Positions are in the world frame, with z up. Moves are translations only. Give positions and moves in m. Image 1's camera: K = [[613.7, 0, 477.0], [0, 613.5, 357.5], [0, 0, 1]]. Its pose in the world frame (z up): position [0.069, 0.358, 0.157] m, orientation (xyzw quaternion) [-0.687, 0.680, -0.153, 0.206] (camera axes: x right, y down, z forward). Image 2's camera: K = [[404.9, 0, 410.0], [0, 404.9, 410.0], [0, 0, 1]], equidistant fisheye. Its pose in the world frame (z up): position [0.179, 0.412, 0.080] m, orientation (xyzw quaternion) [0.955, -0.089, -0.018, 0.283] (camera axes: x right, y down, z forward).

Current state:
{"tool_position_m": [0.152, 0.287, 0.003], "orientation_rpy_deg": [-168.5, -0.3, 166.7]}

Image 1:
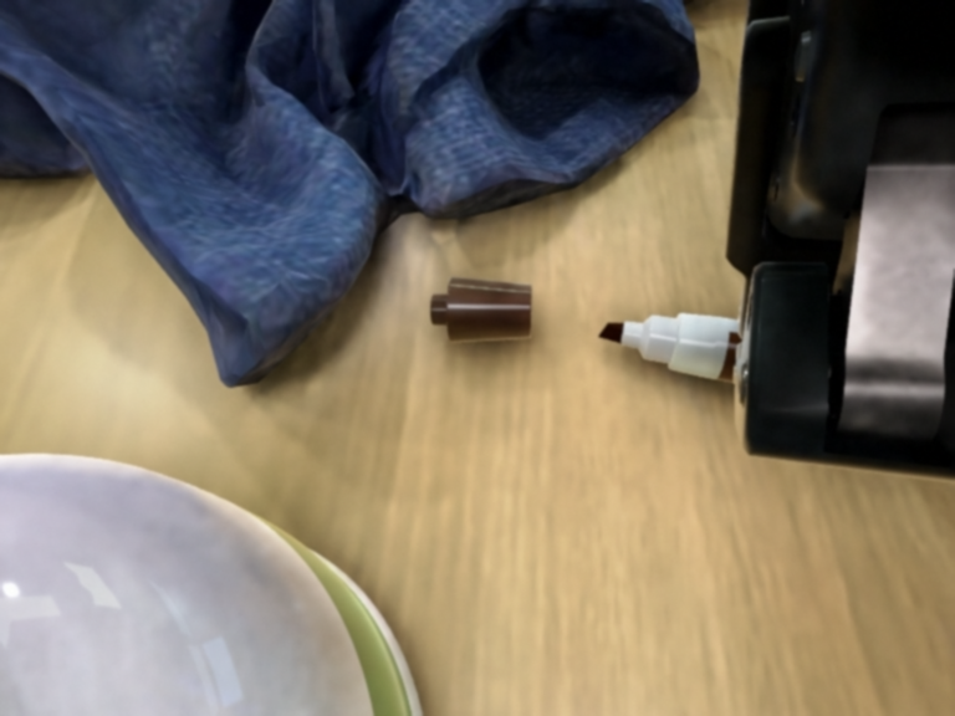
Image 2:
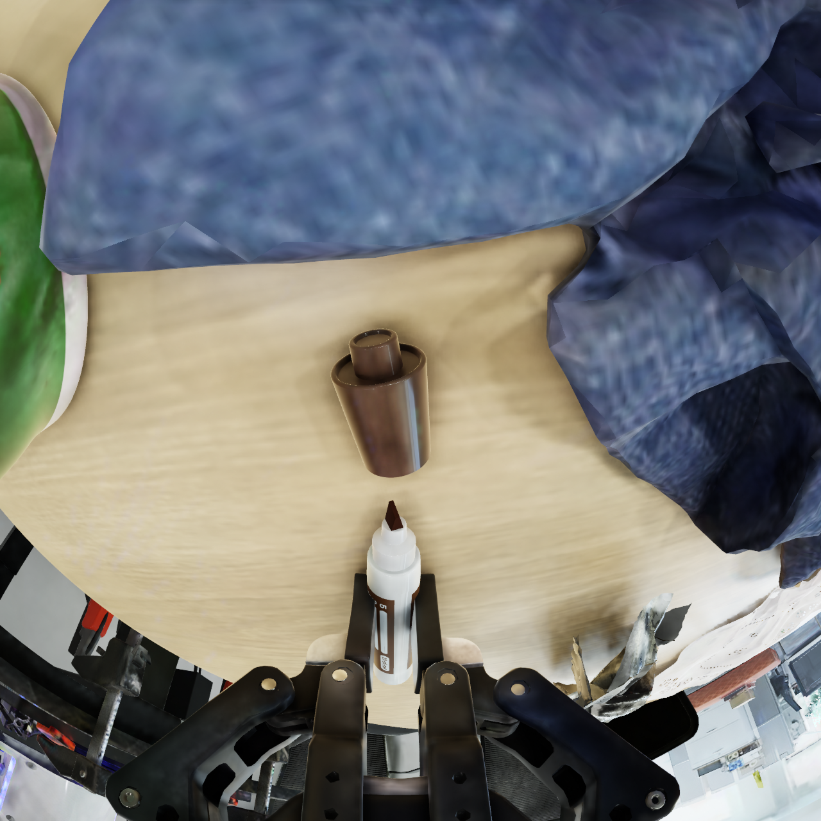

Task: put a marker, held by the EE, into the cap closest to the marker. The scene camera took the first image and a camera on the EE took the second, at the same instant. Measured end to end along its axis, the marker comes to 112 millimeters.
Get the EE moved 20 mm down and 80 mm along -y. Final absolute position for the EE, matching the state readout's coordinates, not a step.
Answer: [0.152, 0.207, -0.017]
